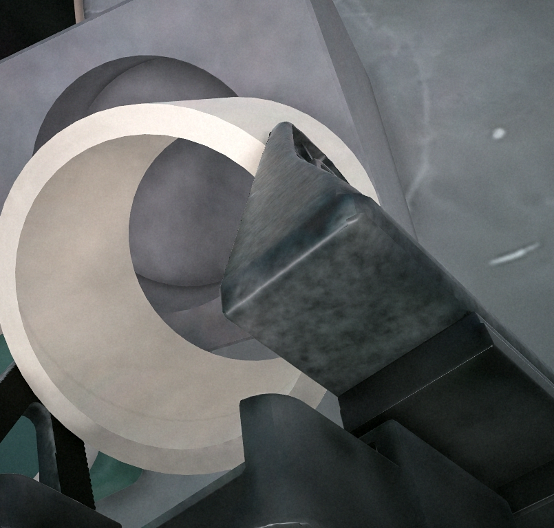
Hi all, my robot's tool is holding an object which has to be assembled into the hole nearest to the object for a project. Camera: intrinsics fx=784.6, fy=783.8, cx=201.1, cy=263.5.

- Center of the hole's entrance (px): (148, 188)
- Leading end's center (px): (239, 244)
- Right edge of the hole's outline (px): (276, 194)
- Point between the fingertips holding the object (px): (158, 266)
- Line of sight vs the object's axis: 21 degrees
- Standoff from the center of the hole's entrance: 28.9 mm
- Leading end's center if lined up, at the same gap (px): (114, 203)
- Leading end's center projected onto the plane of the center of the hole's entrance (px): (260, 224)

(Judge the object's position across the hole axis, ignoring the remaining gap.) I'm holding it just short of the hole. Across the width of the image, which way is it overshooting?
To the right.

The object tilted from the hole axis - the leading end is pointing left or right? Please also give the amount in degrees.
Right, 5 degrees

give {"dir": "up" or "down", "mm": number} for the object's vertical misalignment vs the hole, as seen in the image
{"dir": "down", "mm": 9.7}
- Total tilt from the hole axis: 5 degrees
